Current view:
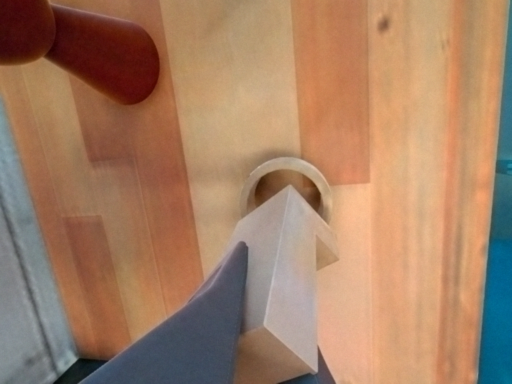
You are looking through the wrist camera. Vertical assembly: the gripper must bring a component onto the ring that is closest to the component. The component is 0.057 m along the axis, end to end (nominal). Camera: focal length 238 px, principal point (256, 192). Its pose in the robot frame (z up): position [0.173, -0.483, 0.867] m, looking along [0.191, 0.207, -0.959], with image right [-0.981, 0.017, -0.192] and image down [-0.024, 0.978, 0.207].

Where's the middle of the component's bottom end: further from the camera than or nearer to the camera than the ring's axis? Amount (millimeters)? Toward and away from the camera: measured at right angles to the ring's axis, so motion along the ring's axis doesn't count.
Further, 7 mm

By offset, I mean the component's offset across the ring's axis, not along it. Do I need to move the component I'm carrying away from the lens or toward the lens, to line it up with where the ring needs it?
I need to move it toward the lens.

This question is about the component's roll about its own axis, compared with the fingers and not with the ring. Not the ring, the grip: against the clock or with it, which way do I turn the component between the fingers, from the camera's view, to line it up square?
against

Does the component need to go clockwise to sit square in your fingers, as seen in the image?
No

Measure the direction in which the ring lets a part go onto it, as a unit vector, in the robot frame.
[0.00, 0.00, -1.00]

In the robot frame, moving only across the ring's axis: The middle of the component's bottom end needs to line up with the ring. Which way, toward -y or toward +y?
-y

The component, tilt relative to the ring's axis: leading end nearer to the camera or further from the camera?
Nearer

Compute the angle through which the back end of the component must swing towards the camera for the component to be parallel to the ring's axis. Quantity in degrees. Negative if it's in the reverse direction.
15

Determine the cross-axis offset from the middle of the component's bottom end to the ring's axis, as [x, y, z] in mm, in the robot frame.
[1.0, -7.5, 0.0]

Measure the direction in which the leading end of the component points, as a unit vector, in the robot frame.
[-0.03, -0.26, -0.97]

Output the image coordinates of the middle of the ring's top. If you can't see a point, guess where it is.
(284, 206)

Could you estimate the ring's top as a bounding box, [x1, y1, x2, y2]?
[239, 159, 333, 250]

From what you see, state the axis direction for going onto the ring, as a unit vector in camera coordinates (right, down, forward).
[0.19, -0.21, 0.96]

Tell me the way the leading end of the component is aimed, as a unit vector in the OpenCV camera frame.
[0.21, -0.45, 0.87]

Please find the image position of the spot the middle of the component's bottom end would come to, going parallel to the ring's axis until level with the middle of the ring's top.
(286, 223)

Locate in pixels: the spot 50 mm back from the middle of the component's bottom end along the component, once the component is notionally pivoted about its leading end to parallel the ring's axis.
(268, 309)
